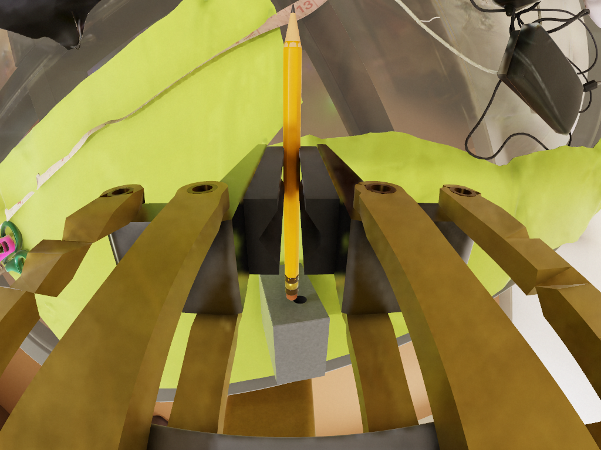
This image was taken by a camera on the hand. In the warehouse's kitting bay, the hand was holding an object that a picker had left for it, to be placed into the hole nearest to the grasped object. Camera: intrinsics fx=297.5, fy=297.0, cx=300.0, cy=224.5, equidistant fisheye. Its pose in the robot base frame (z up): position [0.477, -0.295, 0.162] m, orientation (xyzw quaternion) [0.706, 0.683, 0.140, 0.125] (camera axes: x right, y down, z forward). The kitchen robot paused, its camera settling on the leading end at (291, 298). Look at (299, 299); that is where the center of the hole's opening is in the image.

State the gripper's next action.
Tilt the object's tail end 9° away from the viewer, pivoting on its leading end. Move the object 4.7 mm to the right and 6.5 mm away from the viewer. Then push it straight in.
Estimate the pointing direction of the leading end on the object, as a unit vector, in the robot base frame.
[0.99, -0.04, -0.15]
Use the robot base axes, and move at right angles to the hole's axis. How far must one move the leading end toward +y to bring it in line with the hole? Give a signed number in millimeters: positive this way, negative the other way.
4.8
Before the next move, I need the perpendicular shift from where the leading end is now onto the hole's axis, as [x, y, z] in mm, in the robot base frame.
[0.2, 4.8, -6.4]
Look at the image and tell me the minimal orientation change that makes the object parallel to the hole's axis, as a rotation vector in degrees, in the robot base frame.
[0, -9, 0]
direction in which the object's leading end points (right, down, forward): [-0.01, 0.87, 0.50]
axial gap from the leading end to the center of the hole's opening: 5.7 mm
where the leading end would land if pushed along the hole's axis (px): (291, 306)
